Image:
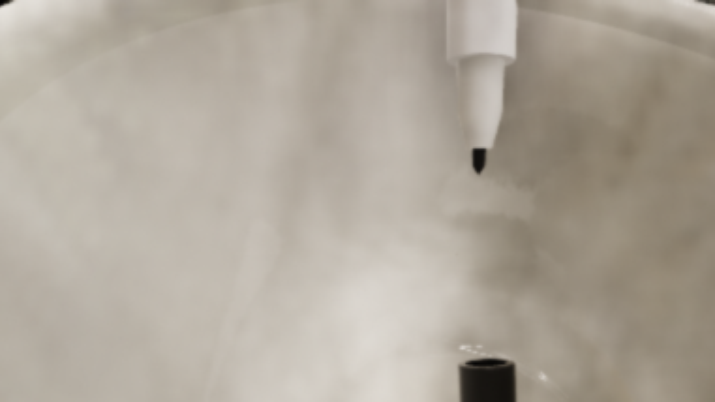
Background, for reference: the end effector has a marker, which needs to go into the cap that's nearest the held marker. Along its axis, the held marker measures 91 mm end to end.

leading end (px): [478, 175]
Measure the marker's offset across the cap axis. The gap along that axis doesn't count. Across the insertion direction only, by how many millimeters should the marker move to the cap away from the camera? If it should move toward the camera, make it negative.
+5.3 mm
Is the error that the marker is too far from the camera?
No
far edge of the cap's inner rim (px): [486, 359]
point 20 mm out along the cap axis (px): [482, 247]
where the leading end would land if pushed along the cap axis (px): [485, 368]
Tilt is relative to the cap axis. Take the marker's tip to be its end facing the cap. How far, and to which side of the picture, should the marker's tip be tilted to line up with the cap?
3° to the right
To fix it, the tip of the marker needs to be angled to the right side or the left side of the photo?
It needs to be angled to the right side.
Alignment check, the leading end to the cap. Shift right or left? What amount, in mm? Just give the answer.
right, 0.2 mm
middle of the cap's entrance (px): [486, 362]
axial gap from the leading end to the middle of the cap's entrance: 30.7 mm
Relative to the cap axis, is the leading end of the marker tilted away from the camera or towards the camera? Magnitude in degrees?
away, 11°
